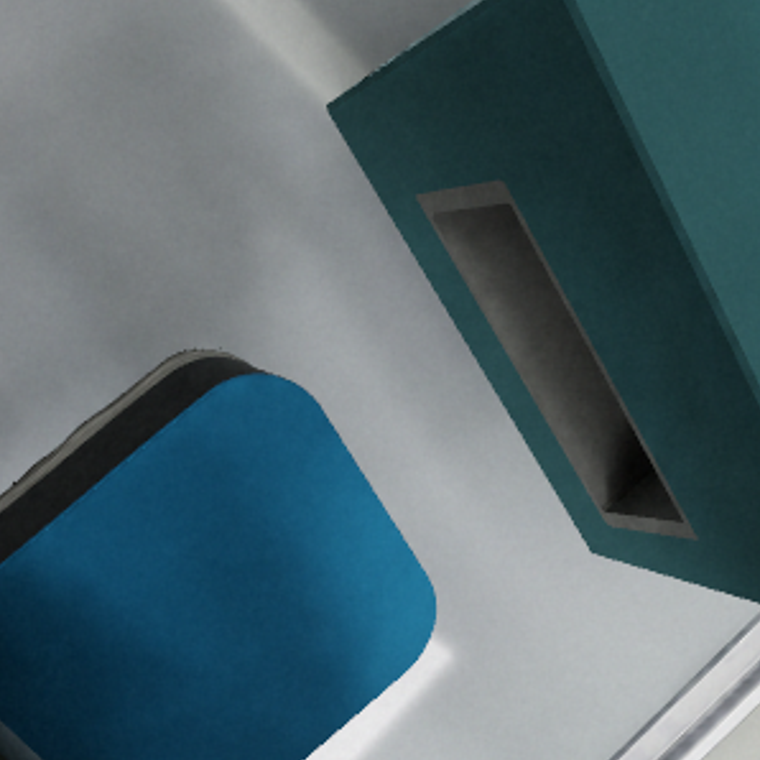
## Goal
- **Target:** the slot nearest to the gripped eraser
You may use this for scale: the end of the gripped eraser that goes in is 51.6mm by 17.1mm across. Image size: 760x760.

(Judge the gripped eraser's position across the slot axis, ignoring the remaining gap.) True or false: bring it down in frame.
True
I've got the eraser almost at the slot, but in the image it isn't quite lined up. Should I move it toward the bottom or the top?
bottom
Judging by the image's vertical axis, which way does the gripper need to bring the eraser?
Down
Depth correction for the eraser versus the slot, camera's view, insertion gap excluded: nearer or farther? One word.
farther
